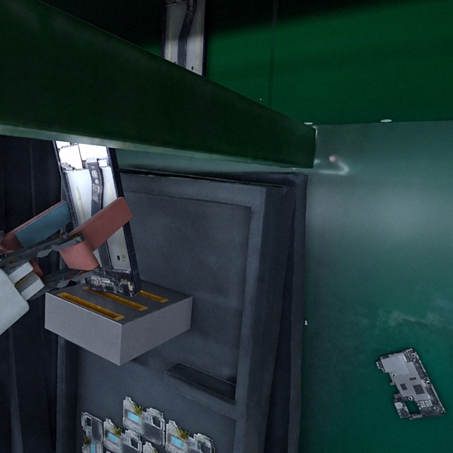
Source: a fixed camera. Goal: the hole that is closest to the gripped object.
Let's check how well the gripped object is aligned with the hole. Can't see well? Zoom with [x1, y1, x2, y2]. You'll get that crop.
[0, 90, 260, 350]
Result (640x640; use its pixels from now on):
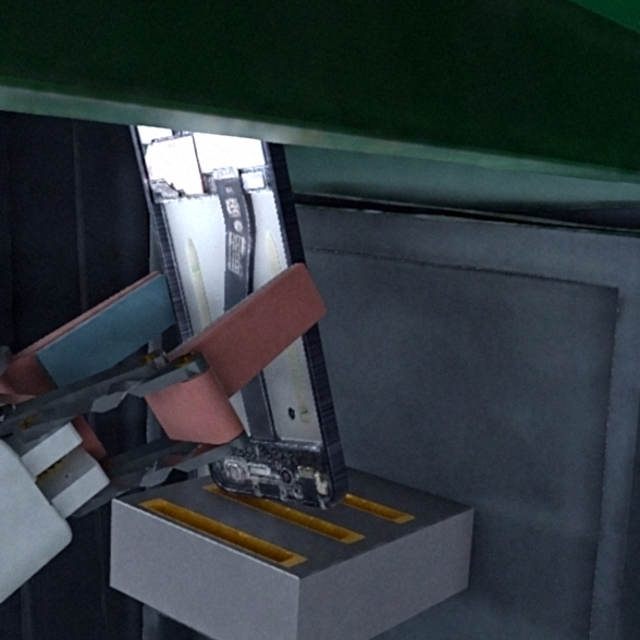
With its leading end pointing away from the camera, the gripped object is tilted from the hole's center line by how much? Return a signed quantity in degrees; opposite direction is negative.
+0.3
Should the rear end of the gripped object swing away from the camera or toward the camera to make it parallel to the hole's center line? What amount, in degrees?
0.3 degrees away
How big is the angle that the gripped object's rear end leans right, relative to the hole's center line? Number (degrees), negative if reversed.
-13.5
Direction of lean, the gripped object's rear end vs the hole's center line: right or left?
left
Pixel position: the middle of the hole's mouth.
[279, 511]
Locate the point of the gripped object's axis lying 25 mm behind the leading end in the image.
[267, 440]
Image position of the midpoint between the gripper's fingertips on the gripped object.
[254, 278]
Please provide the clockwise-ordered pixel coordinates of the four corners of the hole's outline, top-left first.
[208, 490], [226, 485], [356, 533], [339, 540]
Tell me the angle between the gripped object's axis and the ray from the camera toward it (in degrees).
70.3
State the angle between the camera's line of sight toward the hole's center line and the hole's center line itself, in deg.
69.2
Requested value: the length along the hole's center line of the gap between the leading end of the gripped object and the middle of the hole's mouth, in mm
6
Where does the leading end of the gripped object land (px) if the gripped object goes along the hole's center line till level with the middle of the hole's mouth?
[279, 511]
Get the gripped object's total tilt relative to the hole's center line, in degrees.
13.5
